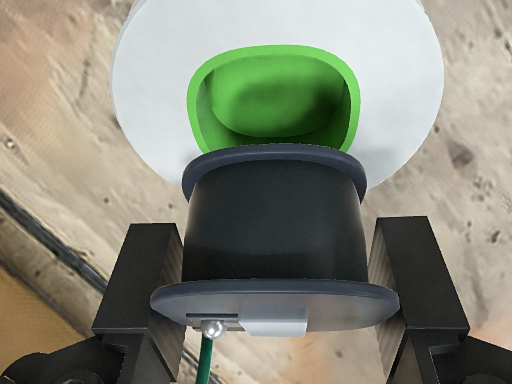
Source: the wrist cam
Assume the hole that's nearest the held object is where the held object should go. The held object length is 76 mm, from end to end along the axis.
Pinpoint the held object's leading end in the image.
[273, 191]
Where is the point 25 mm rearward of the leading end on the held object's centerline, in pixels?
[274, 341]
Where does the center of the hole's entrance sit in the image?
[273, 122]
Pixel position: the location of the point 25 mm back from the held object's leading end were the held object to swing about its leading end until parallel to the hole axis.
[272, 333]
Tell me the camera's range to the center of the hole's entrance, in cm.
8.6 cm
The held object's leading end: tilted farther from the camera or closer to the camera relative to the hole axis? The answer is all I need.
Closer
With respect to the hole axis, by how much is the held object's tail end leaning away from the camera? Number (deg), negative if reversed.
+12.2
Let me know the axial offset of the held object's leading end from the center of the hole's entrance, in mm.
21.2 mm
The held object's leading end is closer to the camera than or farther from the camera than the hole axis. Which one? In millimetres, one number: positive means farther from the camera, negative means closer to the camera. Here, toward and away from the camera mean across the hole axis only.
-2.4
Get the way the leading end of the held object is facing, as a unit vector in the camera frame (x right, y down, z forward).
[0.02, -0.89, 0.45]
